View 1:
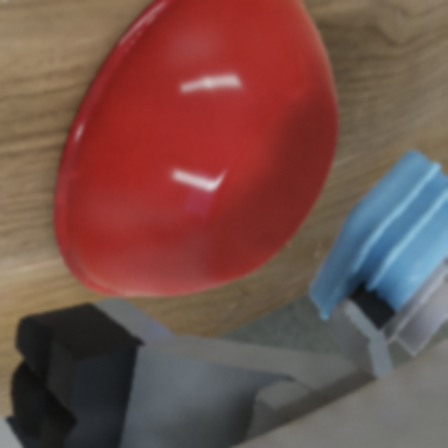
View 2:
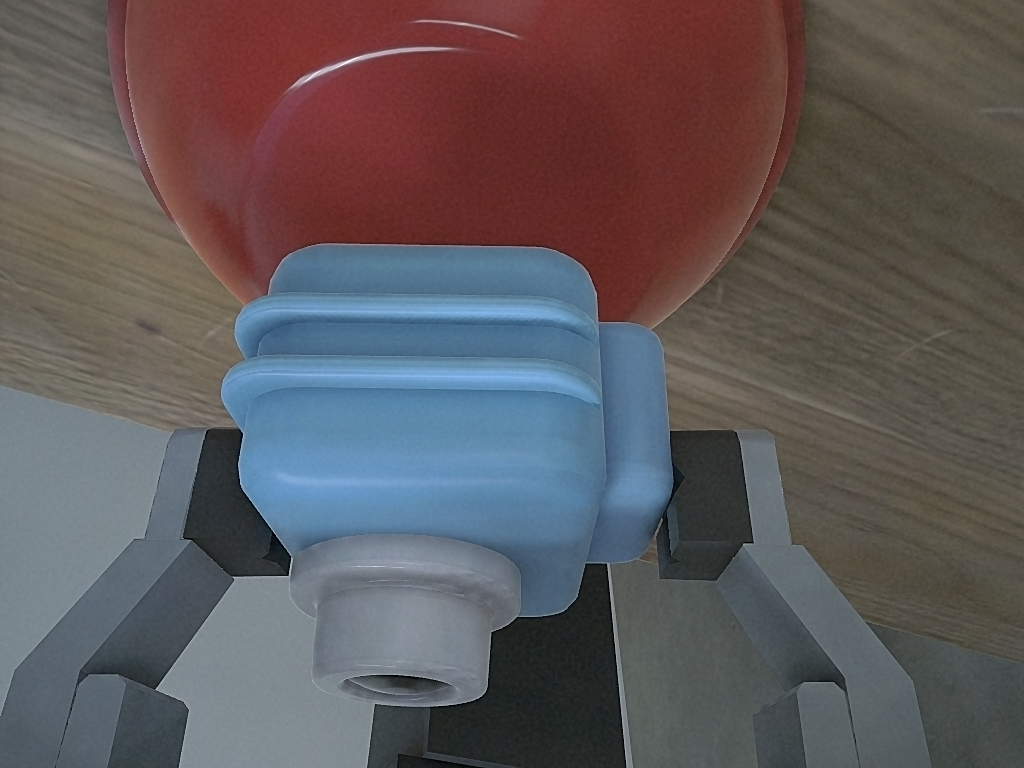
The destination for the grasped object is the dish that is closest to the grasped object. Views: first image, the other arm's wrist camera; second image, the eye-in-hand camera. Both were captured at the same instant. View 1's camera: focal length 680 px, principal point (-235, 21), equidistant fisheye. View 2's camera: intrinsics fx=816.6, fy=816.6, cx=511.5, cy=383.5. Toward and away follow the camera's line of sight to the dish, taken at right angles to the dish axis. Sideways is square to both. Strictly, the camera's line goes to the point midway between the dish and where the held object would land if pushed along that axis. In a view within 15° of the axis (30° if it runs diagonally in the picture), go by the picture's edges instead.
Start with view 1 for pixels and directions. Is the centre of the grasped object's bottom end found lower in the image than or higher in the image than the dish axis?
higher
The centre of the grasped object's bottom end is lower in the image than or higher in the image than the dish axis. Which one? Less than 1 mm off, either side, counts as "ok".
higher
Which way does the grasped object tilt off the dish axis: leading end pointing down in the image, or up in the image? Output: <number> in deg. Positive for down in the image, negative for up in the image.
-9
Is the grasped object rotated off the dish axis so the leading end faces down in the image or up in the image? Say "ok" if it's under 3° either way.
up
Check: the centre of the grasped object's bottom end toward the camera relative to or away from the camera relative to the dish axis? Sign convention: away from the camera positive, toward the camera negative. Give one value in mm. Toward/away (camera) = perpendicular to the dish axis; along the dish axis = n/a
-4.8
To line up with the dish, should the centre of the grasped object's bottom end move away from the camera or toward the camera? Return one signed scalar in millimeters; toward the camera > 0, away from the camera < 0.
-4.8
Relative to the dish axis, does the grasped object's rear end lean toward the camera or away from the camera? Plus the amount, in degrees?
away, 11°
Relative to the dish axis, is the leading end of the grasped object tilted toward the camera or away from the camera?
toward
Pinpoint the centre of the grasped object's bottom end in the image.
(358, 222)
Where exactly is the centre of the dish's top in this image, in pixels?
(278, 189)
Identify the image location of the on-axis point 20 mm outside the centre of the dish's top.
(312, 212)
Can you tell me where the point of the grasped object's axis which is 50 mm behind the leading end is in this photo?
(445, 313)
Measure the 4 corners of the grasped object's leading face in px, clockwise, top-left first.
(413, 140), (367, 231), (302, 293), (346, 210)
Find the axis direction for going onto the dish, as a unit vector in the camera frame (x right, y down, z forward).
[-0.19, -0.29, 0.94]
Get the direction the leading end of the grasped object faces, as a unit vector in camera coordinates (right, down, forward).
[-0.28, -0.50, 0.82]
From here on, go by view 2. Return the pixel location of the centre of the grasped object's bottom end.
(447, 354)
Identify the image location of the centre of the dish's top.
(449, 243)
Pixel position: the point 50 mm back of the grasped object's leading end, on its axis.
(427, 670)
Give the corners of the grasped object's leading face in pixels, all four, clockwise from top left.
(275, 235), (588, 238), (564, 435), (350, 433)
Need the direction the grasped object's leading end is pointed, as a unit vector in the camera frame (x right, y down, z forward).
[0.01, -0.86, 0.50]
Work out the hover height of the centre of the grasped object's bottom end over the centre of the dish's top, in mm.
41.9 mm
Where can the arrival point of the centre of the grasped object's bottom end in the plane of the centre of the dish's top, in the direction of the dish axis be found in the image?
(458, 211)
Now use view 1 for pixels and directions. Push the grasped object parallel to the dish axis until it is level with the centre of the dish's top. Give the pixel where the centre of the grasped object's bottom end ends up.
(281, 171)
